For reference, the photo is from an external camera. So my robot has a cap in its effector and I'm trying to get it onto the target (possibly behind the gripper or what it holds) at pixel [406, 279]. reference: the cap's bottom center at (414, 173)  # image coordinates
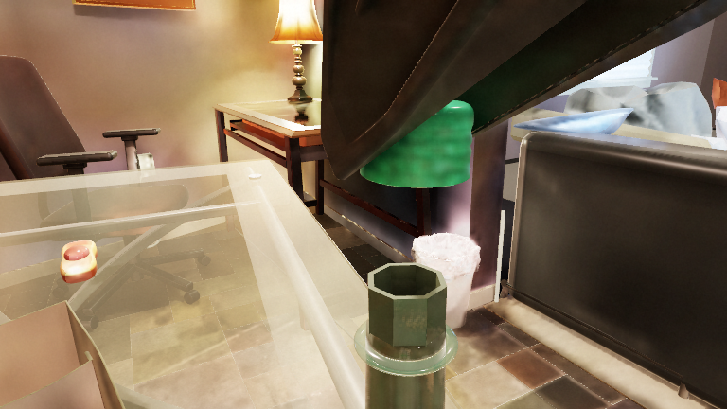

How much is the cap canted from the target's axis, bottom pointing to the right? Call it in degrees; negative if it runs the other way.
-1
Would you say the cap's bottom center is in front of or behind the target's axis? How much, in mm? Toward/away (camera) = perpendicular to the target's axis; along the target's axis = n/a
3 mm behind
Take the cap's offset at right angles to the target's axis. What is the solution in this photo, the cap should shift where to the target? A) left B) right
A
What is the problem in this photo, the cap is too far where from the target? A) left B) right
B
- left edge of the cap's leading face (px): (360, 172)
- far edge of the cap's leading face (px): (414, 162)
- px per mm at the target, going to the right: 4.1
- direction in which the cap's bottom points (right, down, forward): [-0.01, 0.95, 0.30]
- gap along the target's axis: 26 mm
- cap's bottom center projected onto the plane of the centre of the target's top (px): (412, 274)
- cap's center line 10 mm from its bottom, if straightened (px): (414, 131)
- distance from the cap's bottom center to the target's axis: 3 mm
